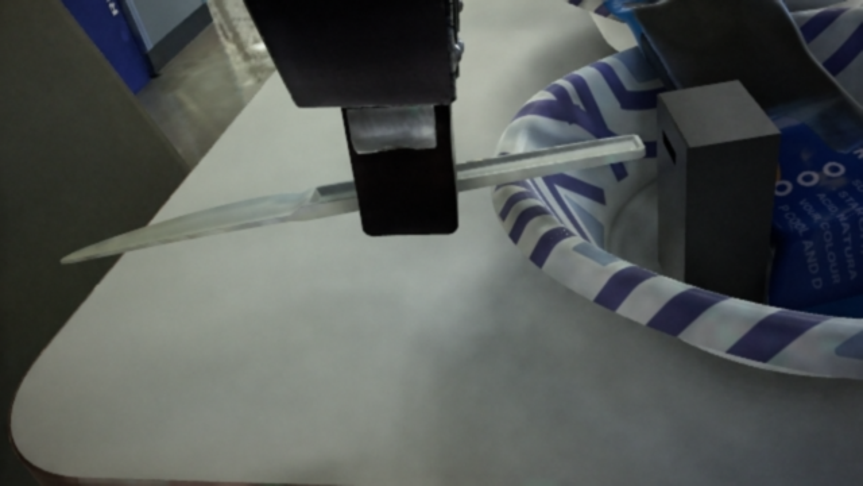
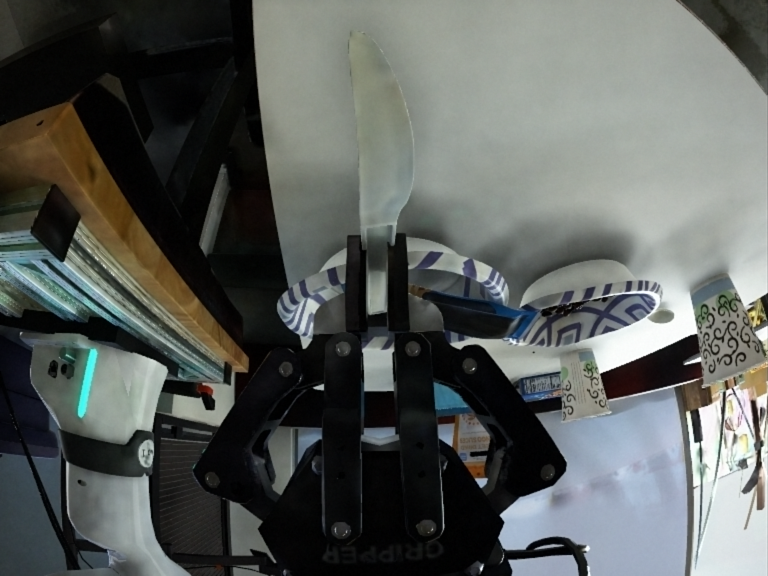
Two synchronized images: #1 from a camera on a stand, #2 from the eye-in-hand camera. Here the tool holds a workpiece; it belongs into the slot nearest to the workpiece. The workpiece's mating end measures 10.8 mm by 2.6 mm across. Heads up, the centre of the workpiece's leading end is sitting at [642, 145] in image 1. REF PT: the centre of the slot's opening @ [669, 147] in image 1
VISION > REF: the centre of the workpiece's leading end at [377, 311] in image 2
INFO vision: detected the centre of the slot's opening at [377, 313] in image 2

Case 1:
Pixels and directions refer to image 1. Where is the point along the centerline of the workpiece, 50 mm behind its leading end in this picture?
[423, 186]
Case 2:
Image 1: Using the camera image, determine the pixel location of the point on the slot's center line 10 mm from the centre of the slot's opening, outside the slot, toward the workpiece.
[623, 154]
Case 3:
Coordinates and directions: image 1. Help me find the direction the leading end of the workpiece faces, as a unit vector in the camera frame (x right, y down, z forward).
[0.97, -0.17, -0.15]
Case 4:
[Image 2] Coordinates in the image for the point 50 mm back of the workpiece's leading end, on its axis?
[377, 261]
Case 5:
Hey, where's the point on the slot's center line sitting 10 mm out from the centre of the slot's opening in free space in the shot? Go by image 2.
[377, 306]
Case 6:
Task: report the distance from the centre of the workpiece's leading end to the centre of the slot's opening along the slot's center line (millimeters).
6 mm
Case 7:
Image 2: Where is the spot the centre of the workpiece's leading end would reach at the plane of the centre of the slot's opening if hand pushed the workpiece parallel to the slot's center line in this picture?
[377, 315]
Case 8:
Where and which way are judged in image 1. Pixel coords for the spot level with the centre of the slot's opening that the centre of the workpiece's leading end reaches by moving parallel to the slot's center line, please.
[668, 140]
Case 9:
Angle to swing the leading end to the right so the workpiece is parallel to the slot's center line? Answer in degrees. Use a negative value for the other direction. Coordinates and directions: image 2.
1
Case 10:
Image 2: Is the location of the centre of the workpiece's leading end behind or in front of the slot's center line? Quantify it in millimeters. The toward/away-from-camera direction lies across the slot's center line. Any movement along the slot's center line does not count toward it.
in front, 2 mm
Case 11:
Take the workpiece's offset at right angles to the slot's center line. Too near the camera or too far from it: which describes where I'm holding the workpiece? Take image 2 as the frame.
Too near the camera.
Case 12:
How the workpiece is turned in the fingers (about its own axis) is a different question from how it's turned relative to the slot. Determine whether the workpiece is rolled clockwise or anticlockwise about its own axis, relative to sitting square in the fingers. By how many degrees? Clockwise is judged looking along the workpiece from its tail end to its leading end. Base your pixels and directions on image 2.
anticlockwise, 9 degrees
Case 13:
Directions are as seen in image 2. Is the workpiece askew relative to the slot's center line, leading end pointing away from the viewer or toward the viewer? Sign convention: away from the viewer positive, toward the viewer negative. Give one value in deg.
-2
